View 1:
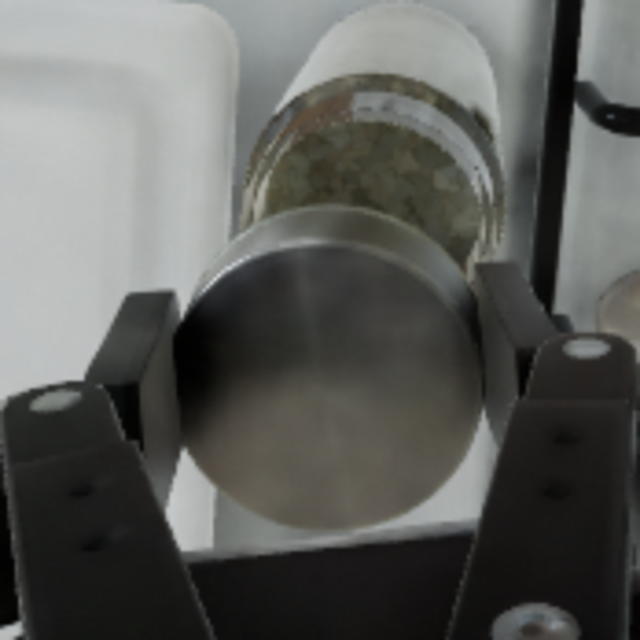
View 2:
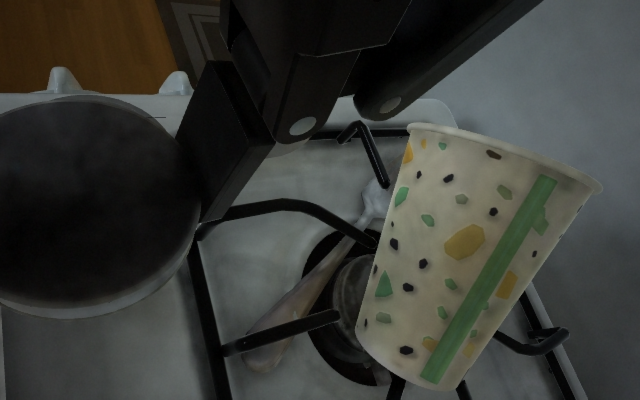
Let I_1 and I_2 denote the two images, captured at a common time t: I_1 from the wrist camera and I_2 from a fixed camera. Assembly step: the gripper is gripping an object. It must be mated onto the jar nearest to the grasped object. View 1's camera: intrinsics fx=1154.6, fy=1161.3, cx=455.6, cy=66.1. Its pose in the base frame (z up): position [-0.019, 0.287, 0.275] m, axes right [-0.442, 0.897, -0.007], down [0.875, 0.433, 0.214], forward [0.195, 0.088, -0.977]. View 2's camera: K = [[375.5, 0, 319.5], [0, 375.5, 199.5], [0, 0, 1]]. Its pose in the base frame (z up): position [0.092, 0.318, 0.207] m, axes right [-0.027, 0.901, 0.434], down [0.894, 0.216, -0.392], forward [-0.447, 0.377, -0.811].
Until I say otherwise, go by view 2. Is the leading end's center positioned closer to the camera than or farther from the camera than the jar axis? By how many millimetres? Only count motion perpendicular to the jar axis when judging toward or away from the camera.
17 mm closer
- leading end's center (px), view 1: (336, 347)
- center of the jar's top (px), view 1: (367, 233)
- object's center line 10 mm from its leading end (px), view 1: (327, 378)
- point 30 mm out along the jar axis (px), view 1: (348, 319)
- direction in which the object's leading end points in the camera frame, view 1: [0.02, -0.20, 0.98]
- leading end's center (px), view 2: (89, 216)
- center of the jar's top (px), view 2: (97, 158)
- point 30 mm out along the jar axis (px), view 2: (89, 80)
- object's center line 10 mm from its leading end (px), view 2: (86, 199)
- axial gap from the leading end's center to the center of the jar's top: 4 mm
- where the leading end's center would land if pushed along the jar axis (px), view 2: (90, 222)
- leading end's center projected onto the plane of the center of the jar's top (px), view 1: (338, 336)

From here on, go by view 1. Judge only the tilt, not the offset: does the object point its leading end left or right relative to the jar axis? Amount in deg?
1° right
